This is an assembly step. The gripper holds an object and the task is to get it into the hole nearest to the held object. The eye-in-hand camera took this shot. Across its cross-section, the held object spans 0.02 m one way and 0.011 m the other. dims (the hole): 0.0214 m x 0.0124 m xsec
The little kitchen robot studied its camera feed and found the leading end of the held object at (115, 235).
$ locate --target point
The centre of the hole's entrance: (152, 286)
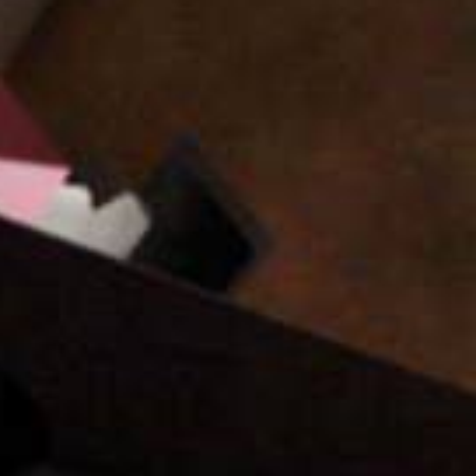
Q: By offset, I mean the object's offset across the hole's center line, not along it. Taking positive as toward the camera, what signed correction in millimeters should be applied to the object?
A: -7.1 mm
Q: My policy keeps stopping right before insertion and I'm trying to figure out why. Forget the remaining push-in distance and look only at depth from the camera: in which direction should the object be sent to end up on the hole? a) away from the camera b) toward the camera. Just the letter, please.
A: a
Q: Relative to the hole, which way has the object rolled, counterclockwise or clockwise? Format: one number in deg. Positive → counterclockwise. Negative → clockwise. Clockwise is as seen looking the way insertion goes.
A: +2
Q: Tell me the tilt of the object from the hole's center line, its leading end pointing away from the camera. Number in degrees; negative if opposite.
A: +1
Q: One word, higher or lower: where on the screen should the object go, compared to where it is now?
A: lower
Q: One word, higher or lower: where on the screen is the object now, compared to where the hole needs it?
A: higher
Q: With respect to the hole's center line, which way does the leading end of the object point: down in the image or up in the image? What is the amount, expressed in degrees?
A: 1° up
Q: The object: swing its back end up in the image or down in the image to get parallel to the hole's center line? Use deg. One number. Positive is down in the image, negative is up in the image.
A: -1
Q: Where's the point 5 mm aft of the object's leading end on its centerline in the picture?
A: (73, 230)
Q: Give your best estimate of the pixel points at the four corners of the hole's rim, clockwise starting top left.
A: (178, 155), (255, 250), (125, 418), (60, 318)
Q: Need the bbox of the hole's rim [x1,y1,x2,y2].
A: [60, 155, 255, 418]
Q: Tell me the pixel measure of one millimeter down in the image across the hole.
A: 11.0
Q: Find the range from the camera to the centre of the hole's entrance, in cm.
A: 15.1 cm
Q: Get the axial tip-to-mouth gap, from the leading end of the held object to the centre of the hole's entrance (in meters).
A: 0.0126
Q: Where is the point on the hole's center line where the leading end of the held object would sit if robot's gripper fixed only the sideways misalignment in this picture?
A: (53, 276)
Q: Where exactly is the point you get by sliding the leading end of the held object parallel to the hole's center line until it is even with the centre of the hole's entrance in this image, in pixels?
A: (214, 247)
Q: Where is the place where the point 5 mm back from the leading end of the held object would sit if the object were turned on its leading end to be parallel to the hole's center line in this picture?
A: (73, 229)
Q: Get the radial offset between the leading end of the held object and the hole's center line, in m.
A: 0.0082
